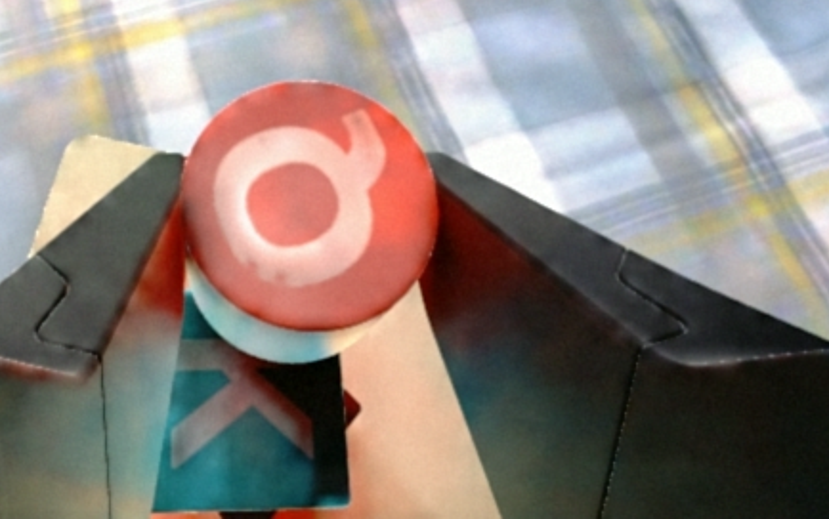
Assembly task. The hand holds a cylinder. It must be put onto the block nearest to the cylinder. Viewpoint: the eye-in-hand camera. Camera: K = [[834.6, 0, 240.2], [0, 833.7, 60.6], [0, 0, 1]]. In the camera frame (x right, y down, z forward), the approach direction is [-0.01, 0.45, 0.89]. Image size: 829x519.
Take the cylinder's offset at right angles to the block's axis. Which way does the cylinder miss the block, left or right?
right

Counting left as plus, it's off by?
-7.0 mm

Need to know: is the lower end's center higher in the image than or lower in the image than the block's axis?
higher

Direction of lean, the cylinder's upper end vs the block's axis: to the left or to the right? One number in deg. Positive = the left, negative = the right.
-1
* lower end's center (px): (288, 254)
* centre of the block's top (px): (241, 392)
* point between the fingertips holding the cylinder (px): (282, 189)
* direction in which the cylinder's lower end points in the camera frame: [-0.04, 0.45, 0.89]

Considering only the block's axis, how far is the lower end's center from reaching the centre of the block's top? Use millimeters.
Unclear from nearly end-on: roughly 0 to 11 mm. A side view would help.
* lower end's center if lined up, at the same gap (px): (241, 390)
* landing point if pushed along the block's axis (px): (287, 258)
